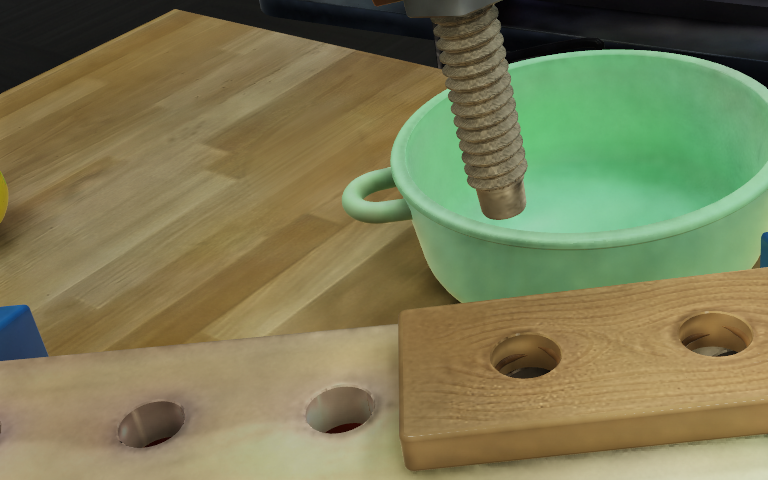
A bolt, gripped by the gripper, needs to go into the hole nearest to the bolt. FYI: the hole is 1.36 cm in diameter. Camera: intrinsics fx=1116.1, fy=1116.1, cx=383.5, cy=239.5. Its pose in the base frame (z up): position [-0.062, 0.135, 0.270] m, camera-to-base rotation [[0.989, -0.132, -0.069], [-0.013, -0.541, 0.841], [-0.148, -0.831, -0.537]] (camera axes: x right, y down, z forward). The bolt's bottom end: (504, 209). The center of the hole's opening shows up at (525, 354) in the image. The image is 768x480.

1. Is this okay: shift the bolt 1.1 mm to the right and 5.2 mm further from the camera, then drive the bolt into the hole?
No. That move goes the wrong way. Tilt the bolt's back end 5° to the right and 2° nearer to the camera, pivoting on its lower end. Shift the bolt 1.1 mm to the right and 5.2 mm nearer to the camera. Then push it straight in.
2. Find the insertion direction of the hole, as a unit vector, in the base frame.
[0.00, 0.00, -1.00]
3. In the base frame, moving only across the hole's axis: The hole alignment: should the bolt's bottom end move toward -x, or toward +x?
+x
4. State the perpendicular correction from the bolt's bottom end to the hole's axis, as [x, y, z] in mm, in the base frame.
[0.8, -5.3, 0.0]
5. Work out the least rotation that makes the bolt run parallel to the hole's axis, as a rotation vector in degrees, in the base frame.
[2, 5, 0]
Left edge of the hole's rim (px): (490, 358)
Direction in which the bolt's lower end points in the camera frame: [0.23, 0.84, 0.49]
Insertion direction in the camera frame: [0.15, 0.83, 0.54]
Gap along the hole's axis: 30.5 mm
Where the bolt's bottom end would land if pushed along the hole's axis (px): (518, 338)
